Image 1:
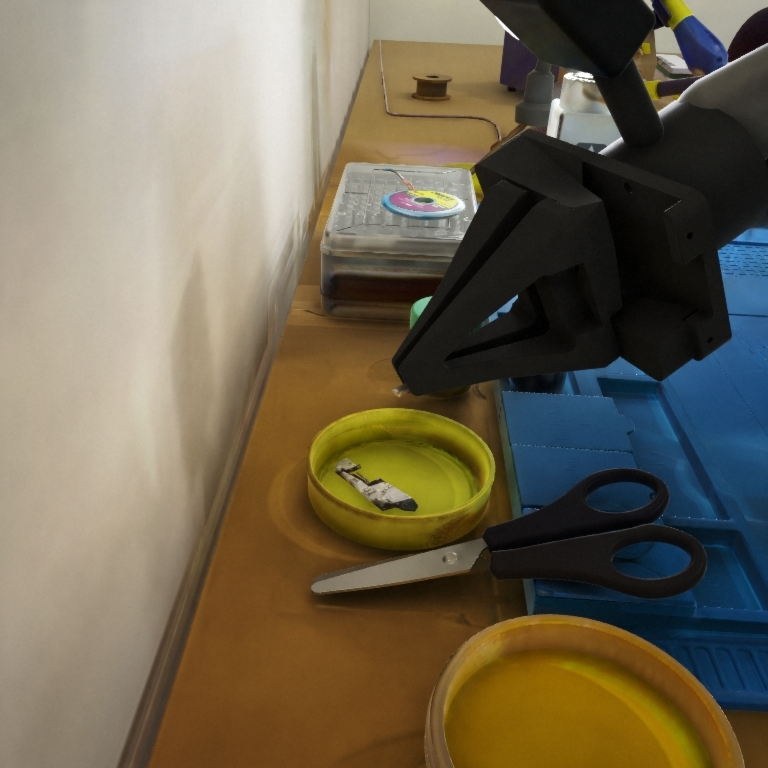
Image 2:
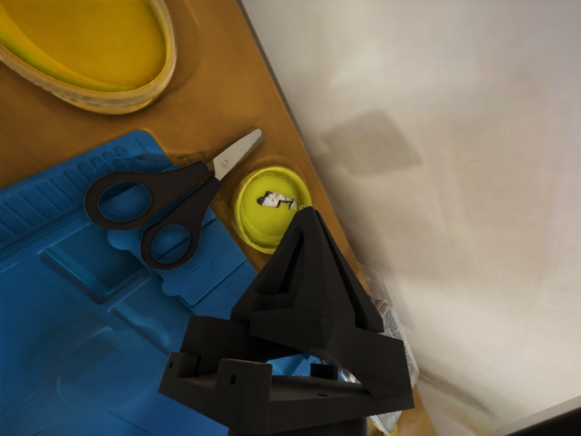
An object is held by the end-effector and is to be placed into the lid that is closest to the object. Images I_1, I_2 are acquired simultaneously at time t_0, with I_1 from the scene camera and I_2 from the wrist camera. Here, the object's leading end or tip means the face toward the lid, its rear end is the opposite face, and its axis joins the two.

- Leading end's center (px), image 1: (403, 393)
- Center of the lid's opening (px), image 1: (400, 457)
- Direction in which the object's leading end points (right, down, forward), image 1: [-0.05, 0.87, 0.49]
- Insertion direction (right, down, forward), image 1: [-0.04, 0.86, 0.50]
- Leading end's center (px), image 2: (301, 210)
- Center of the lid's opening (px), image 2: (279, 210)
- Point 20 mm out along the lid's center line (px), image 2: (293, 212)
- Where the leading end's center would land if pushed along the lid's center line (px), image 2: (278, 208)
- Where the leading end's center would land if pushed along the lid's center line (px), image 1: (399, 459)
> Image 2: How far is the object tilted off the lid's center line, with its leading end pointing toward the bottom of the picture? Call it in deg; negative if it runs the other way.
-0.8
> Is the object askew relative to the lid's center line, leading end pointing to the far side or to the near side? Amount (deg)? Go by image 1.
0.8° to the near side
